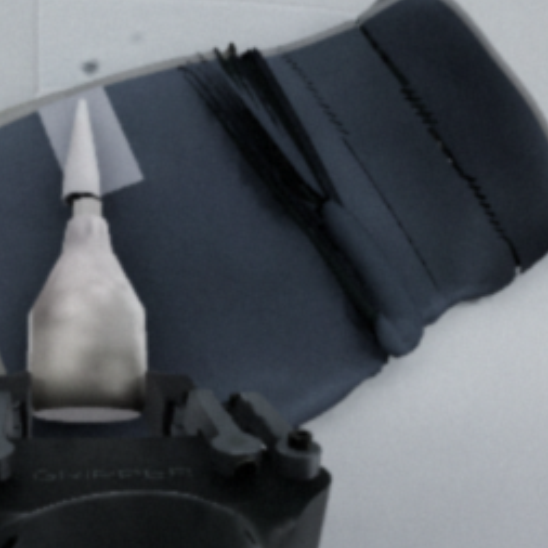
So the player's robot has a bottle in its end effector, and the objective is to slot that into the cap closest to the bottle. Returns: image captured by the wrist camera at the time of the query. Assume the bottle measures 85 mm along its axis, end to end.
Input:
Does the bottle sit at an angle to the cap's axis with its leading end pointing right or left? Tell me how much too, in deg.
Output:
1° left
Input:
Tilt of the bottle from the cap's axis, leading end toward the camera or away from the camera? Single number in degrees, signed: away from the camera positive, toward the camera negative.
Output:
1
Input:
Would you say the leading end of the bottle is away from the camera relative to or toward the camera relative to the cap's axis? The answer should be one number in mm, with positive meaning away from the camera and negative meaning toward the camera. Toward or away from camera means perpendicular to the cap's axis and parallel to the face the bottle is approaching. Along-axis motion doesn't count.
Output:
-1.8
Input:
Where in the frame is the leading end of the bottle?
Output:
[87, 204]
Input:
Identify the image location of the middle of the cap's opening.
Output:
[81, 200]
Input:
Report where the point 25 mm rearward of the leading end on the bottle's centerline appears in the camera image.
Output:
[87, 261]
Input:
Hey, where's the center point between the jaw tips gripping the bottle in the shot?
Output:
[85, 372]
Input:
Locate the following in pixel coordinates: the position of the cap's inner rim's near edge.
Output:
[81, 192]
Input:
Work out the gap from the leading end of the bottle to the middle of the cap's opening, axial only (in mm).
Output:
2.5
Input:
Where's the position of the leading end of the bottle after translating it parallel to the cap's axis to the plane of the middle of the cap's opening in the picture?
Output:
[87, 198]
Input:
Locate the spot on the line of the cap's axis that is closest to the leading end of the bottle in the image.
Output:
[81, 206]
